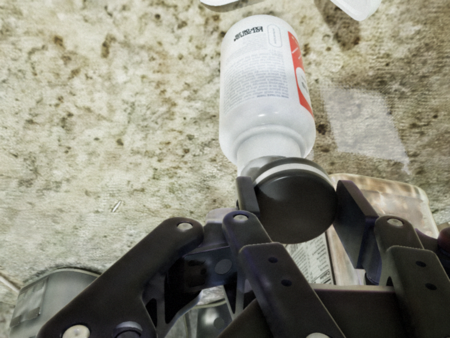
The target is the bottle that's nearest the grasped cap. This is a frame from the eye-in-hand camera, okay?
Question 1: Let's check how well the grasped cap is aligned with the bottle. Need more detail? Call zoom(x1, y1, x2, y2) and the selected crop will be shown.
zoom(180, 30, 370, 220)
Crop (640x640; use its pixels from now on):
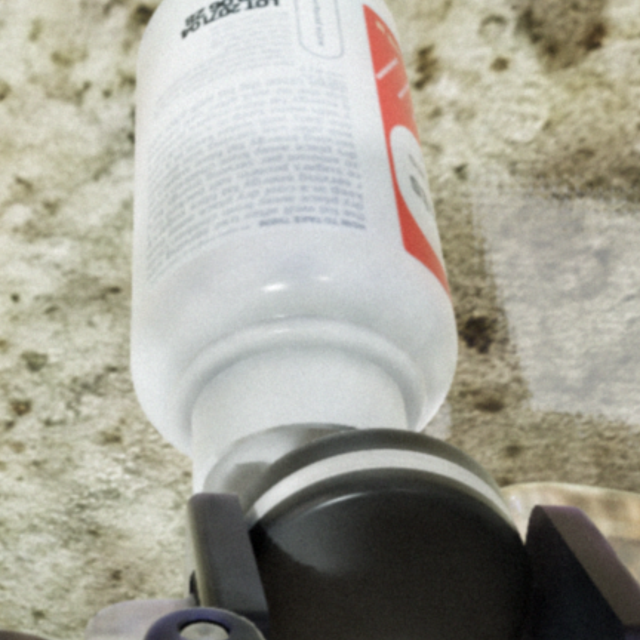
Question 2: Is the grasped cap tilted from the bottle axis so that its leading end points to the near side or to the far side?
far side
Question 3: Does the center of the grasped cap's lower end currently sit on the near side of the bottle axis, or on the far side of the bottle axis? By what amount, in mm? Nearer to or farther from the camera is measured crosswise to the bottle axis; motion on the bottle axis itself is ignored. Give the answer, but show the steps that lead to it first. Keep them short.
Leading end at (365, 549), bottle at (302, 493)
Gap along the axis ≈ 9.3 mm
Pushed straight on, it lands at (359, 495)
Its miss has a component of 7.6 px to the far side
Scale that way ≈ 4.11 px/mm
Offset = 7.6 / 4.11 = 1.8 mm
Answer: far side, 1.8 mm
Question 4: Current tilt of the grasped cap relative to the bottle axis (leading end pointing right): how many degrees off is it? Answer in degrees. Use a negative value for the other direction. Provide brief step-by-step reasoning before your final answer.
Leading end at (365, 549)
10 mm back along its center line: (375, 593)
If it were straight, that would be at (373, 610)
The difference has a component of 3.8 px right
At about 7.6 px/mm, that's 3.8 / 7.6 = 0.5 mm
Its rear end leans asin(0.5 / 10) = 3° that way, so its leading end points left
Answer: -3
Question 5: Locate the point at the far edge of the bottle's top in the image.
(310, 554)
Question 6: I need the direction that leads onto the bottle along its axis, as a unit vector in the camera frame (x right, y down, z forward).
[0.01, -0.79, 0.61]
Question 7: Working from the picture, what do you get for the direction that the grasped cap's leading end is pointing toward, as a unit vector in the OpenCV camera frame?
[0.01, -0.54, 0.84]
